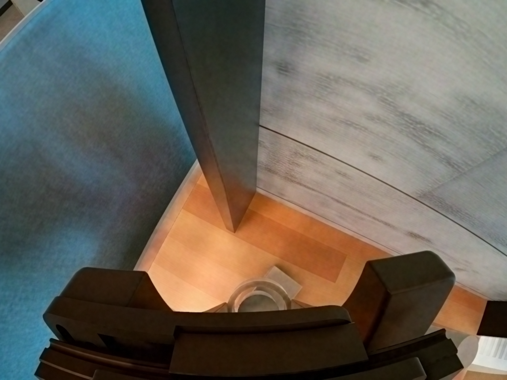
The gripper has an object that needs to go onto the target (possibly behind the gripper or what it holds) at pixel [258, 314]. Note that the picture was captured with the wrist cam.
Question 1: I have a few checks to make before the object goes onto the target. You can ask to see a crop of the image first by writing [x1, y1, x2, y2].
[190, 250, 310, 370]
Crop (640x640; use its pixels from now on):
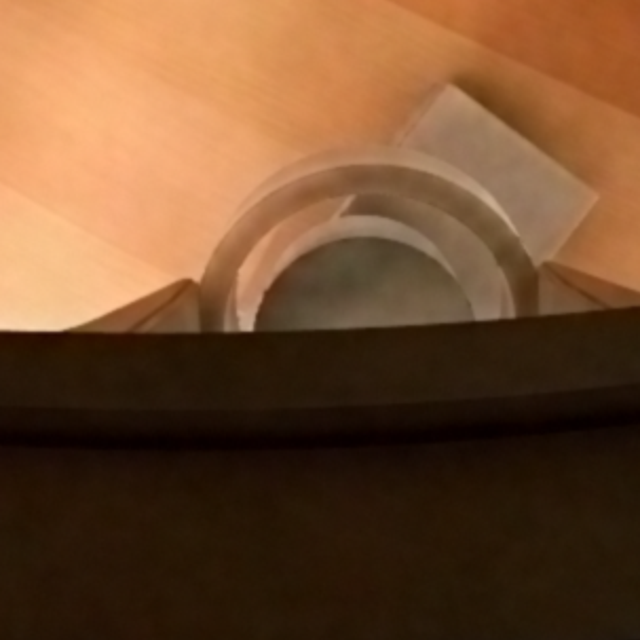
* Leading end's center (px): (368, 299)
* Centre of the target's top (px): (364, 345)
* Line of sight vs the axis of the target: 11°
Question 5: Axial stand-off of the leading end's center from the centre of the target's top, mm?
Unclear from nearly end-on: roughly 0 to 11 mm. A side view would help.
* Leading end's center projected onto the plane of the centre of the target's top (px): (368, 294)
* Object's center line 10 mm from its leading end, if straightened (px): (370, 312)
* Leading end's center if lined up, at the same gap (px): (365, 350)
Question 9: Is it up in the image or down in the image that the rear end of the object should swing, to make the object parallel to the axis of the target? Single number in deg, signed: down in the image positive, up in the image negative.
-6
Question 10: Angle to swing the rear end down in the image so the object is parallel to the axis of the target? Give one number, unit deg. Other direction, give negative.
-6
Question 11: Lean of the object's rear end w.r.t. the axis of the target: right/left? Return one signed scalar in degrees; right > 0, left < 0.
0
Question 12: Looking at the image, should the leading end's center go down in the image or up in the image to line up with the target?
Down
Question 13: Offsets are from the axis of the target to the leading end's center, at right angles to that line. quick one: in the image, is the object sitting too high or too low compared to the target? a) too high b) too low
a
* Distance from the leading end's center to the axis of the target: 6.8 mm
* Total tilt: 6°
